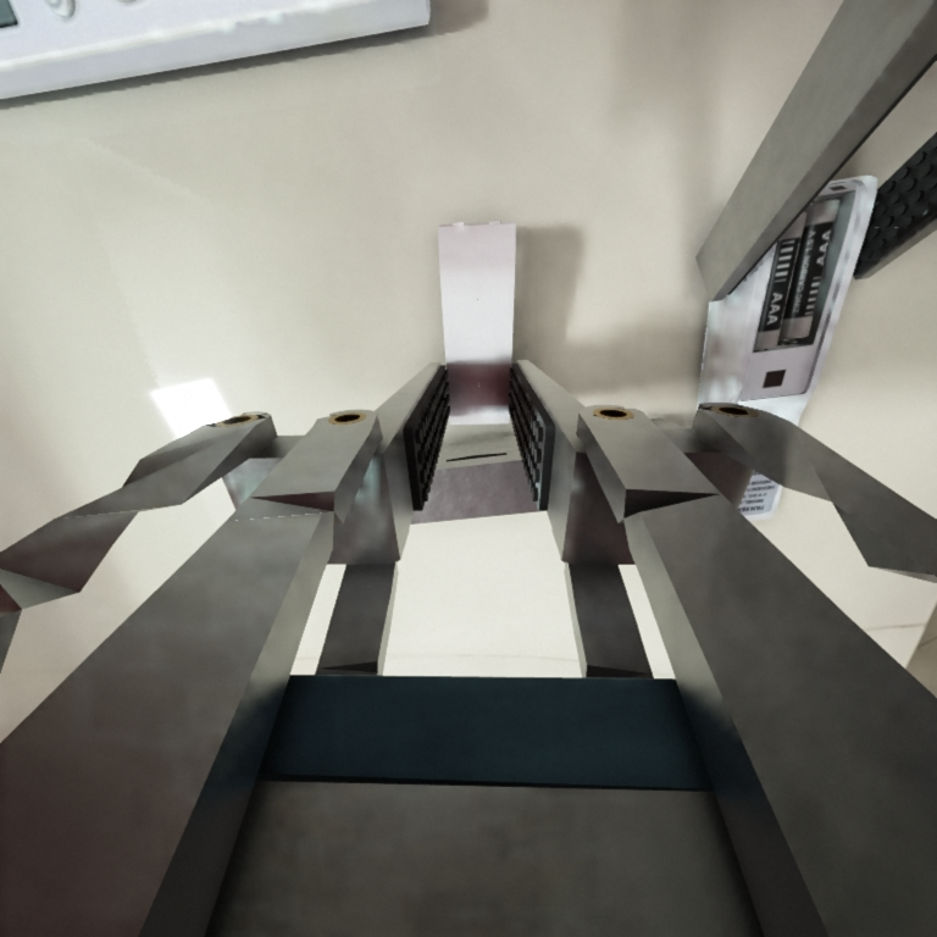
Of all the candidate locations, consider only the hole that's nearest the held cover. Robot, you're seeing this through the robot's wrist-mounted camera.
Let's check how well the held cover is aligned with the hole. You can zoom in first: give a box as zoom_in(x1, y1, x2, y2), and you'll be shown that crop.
zoom_in(270, 150, 690, 570)
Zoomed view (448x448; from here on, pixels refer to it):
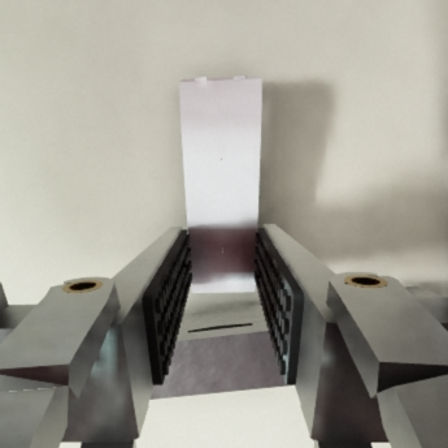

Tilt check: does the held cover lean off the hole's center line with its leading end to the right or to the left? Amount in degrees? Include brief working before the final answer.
Leading end at (223, 291)
50 mm back along its center line: (221, 150)
If it were straight, that would be at (205, 153)
The difference has a component of 15.4 px to the right
At about 2.92 px/mm, that's 15.4 / 2.92 = 5.3 mm
Its tail end leans asin(5.3 / 50) = 6° that way, so its leading end points to the left
Answer: 6° left

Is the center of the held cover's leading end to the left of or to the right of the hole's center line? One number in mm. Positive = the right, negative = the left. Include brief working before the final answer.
Leading end at (223, 291), hole at (219, 327)
Gap along the axis ≈ 12.7 mm
Pushed straight in, it lands at (227, 321)
Its miss has a component of 8.0 px to the right
Scale that way ≈ 2.45 px/mm
Offset = 8.0 / 2.45 = 3.3 mm
Answer: 3.3

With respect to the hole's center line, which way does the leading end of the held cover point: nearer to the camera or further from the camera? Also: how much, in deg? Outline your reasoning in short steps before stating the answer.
If it were straight, the held cover would be seen about 77° from end-on
It's seen about 69° from end-on
Its tail end leans 77 - 69 = 8° nearer to the camera, so its leading end points further from the camera
Answer: 8° further

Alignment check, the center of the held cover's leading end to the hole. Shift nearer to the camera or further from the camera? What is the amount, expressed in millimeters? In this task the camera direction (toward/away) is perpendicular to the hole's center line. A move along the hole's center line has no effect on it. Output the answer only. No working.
6.2 mm nearer

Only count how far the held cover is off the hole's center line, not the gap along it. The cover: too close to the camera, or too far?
Too far
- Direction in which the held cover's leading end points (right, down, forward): [0.03, 0.88, 0.48]
